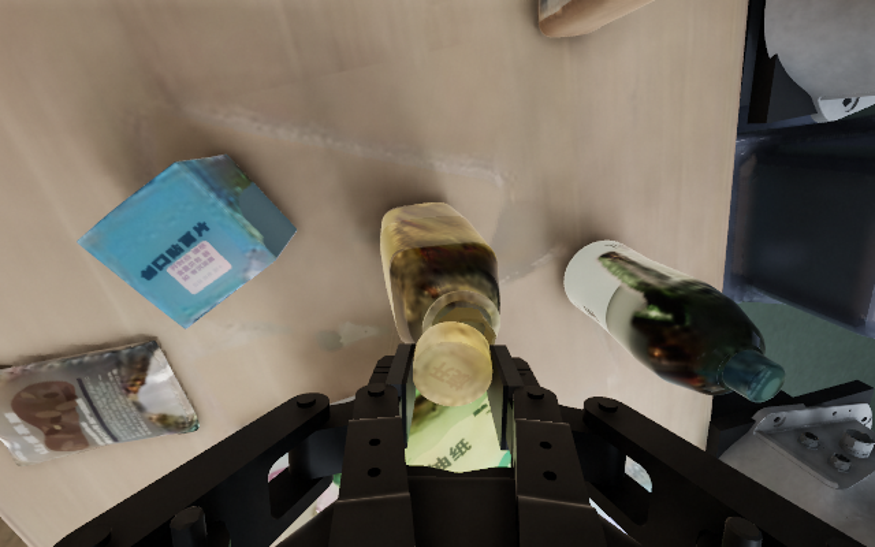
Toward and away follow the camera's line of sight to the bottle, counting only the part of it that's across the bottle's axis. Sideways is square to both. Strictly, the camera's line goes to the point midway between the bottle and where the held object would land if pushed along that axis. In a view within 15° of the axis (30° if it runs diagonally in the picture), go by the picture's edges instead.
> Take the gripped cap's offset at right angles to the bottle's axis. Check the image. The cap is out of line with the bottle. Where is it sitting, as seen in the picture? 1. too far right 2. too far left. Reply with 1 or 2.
2
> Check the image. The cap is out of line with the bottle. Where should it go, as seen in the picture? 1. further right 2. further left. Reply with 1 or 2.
1
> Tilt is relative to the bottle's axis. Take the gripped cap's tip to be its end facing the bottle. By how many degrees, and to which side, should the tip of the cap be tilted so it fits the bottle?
9° to the left
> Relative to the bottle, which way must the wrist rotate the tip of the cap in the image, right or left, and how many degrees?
Left, 9 degrees
